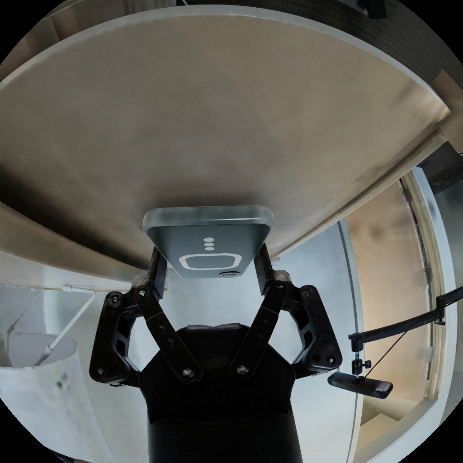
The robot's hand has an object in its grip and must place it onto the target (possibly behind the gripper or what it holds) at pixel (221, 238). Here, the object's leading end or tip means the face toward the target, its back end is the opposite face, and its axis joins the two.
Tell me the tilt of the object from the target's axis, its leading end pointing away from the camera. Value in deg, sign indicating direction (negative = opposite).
7
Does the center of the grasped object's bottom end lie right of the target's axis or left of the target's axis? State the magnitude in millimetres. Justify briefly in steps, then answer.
Leading end at [210, 250], target at [221, 238]
Gap along the axis ≈ 15.1 mm
Pushed straight on, it lands at [208, 233]
Its miss has a component of 12.2 px left
Scale that way ≈ 1.08 px/mm
Offset = 12.2 / 1.08 = 11.3 mm
So: left, 11.3 mm
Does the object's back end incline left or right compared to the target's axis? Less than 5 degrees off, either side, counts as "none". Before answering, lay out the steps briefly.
Leading end at [210, 250]
10 mm back along its center line: [210, 261]
If it were straight, that would be at [211, 261]
The difference has a component of 0.7 px left
At about 1.19 px/mm, that's 0.7 / 1.19 = 0.6 mm
Its back end leans asin(0.6 / 10) = 3° that way, so its leading end points right
So: none
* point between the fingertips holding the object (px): [209, 243]
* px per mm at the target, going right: 1.0
